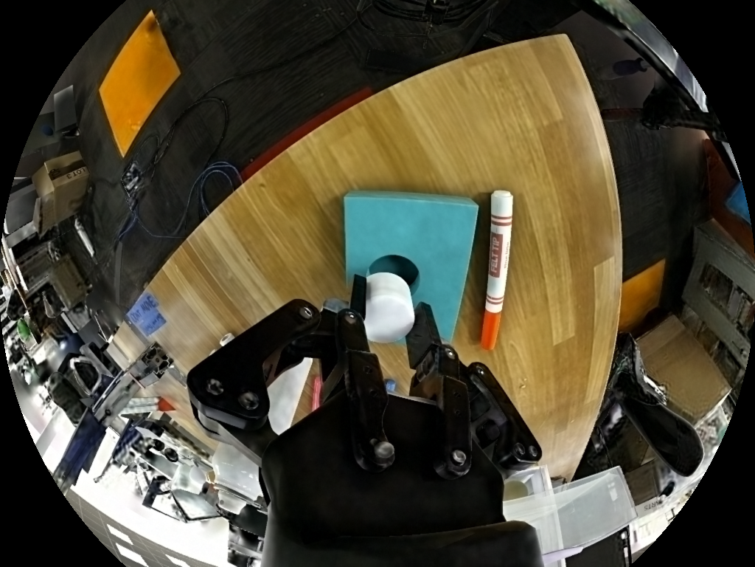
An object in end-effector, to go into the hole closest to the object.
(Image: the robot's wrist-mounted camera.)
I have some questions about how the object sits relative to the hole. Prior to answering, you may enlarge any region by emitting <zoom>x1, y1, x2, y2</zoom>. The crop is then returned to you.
<zoom>330, 240, 460, 370</zoom>
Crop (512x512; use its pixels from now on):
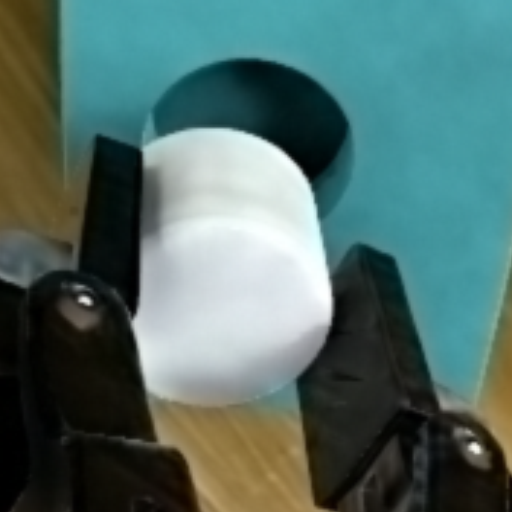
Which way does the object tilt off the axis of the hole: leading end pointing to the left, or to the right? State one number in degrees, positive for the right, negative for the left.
-6
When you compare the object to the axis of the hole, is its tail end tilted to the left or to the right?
Right
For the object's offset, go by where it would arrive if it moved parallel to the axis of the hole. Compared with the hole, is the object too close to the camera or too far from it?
Too far
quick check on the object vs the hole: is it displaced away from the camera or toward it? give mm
away from the camera, 3.7 mm
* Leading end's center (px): (208, 222)
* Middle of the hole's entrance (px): (247, 156)
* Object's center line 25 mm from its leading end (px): (214, 320)
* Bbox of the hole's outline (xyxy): [141, 58, 354, 245]
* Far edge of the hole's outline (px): (238, 244)
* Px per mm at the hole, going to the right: 5.9
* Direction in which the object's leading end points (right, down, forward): [-0.01, -0.51, 0.86]
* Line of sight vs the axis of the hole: 29 degrees
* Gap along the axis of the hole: 15.9 mm
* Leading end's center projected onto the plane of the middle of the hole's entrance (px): (214, 172)
